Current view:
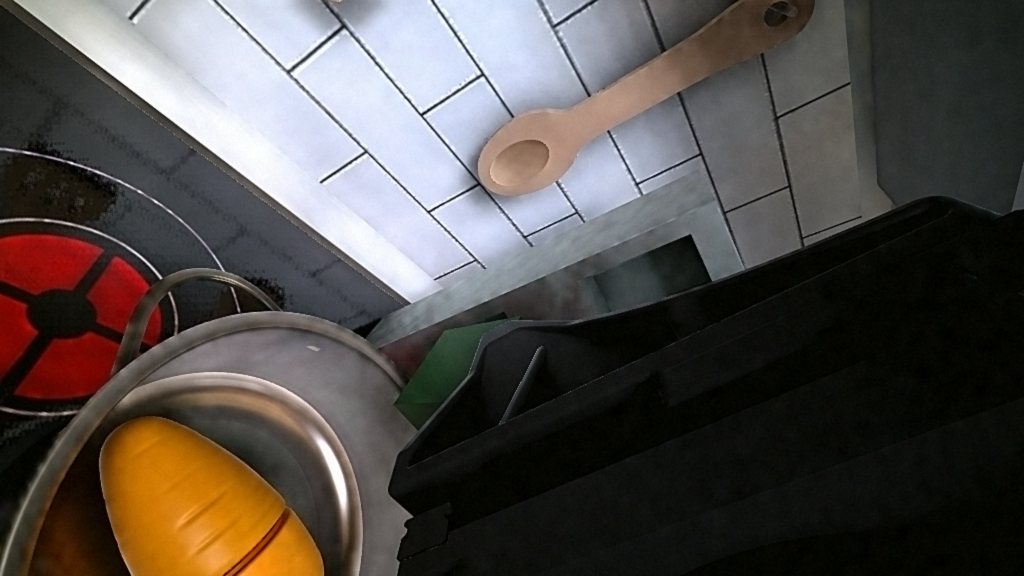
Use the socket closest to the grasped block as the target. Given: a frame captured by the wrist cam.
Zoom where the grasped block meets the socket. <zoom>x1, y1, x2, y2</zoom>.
<zoom>360, 150, 670, 460</zoom>
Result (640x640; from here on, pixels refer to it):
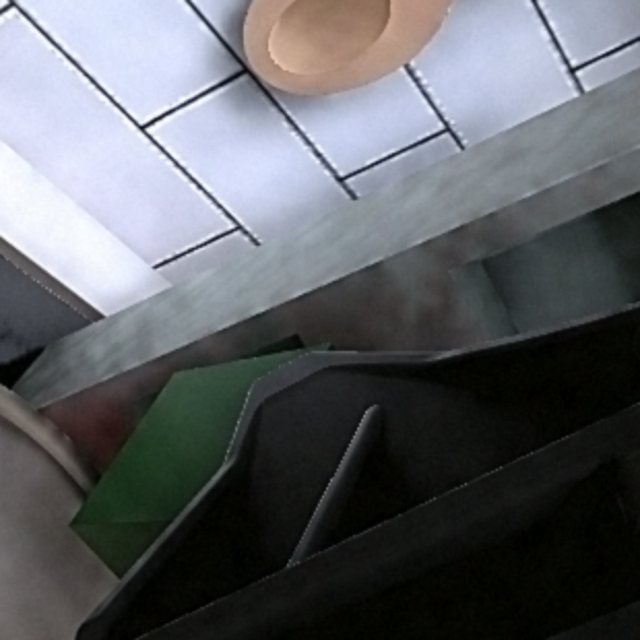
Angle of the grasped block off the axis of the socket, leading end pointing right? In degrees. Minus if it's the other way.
6
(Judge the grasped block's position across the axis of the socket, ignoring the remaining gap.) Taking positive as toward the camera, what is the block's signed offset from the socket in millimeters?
+22 mm
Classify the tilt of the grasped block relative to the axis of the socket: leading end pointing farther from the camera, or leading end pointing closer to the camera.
closer
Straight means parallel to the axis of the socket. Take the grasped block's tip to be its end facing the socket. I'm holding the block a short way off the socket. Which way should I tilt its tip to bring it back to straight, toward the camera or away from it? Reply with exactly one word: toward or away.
away
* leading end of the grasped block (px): (286, 410)
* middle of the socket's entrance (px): (249, 426)
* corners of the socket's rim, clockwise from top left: (130, 402), (297, 333), (373, 451), (207, 508)
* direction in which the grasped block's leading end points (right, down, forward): [0.38, -0.63, 0.67]
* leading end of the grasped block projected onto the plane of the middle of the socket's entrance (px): (306, 360)
